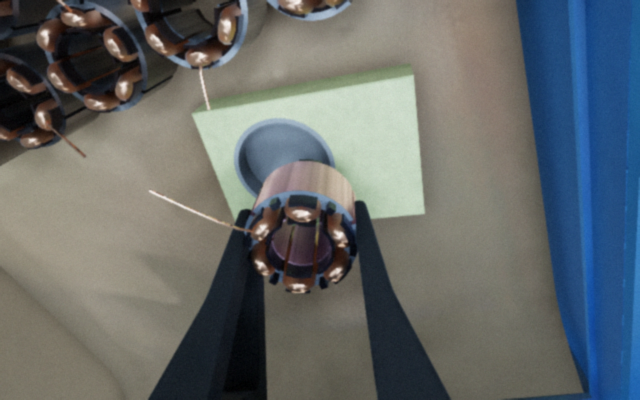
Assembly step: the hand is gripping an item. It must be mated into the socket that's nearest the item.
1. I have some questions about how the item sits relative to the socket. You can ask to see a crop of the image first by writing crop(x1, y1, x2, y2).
crop(120, 50, 420, 350)
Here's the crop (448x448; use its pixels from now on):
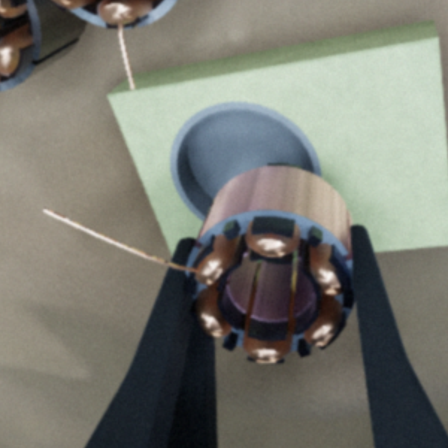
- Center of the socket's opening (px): [244, 175]
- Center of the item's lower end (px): [281, 224]
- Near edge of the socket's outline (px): [265, 114]
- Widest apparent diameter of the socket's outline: 141 px
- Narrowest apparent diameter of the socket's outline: 119 px
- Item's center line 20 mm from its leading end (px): [274, 266]
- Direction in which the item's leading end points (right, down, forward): [0.05, -0.48, 0.88]
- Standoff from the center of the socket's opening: 14.6 mm
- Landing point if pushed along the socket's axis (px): [289, 196]
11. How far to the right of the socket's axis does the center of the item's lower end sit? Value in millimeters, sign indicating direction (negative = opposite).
13.7
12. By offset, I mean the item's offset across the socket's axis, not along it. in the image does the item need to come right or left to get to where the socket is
left
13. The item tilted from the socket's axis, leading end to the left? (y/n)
Yes
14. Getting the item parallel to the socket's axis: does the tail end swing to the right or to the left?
Left
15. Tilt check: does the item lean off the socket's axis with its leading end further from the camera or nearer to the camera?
Further
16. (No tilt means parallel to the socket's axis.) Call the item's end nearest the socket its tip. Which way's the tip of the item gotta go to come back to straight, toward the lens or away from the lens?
Toward
